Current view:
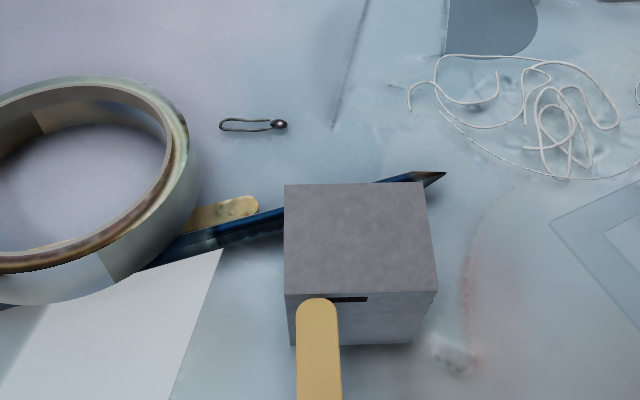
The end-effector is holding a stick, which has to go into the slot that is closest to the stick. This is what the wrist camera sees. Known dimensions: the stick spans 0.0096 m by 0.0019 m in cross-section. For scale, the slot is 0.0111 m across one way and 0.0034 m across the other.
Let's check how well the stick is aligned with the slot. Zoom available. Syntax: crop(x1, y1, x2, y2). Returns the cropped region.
crop(210, 220, 390, 400)
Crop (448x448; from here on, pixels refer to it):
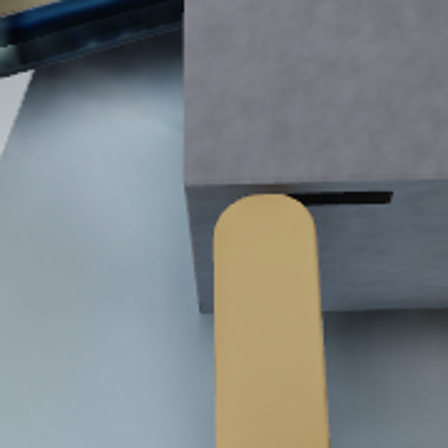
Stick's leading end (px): (263, 198)
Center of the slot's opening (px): (335, 198)
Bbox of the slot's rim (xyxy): [278, 190, 393, 206]
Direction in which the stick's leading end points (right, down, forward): [-0.04, -0.79, 0.62]
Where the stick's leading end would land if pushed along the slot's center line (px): (263, 189)
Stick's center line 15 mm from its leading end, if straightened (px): (268, 356)
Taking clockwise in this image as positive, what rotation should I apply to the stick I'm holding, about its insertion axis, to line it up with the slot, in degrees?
+7°
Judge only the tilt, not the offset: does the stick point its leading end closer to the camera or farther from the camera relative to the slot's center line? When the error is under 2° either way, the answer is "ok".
Farther
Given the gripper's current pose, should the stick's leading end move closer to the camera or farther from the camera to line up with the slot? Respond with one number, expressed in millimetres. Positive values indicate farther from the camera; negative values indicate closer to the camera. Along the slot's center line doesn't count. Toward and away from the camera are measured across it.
3.2
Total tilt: 6°
